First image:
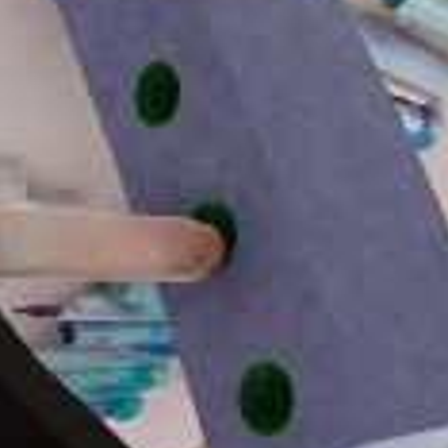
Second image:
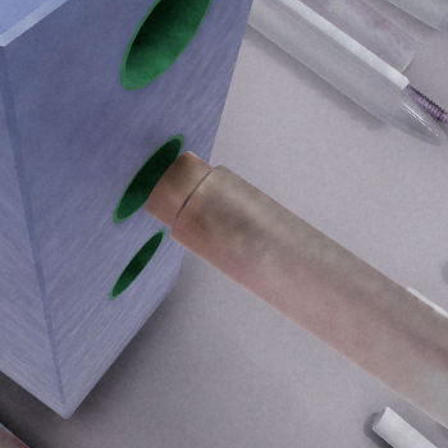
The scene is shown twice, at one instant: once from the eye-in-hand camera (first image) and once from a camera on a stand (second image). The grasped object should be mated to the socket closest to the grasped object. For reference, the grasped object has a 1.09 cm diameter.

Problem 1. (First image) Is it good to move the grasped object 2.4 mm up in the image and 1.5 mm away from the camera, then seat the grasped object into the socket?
Yes. It's already straight, so go ahead.

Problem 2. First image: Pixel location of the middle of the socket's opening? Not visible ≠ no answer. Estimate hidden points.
(210, 237)

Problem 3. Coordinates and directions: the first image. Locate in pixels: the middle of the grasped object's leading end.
(206, 250)

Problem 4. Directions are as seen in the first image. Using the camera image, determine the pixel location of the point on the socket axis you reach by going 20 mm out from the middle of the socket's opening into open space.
(130, 233)

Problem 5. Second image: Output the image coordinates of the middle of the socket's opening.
(150, 178)

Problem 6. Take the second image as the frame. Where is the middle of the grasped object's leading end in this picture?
(167, 181)

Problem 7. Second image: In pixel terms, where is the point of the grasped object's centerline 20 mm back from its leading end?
(298, 270)

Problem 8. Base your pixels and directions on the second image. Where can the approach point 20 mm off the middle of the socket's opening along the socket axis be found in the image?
(275, 266)

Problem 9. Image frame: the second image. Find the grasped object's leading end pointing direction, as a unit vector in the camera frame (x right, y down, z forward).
[-0.83, -0.55, 0.06]

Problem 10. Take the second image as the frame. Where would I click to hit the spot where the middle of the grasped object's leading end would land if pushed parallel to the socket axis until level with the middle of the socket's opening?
(150, 168)

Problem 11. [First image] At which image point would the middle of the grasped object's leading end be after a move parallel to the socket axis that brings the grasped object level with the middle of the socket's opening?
(216, 251)
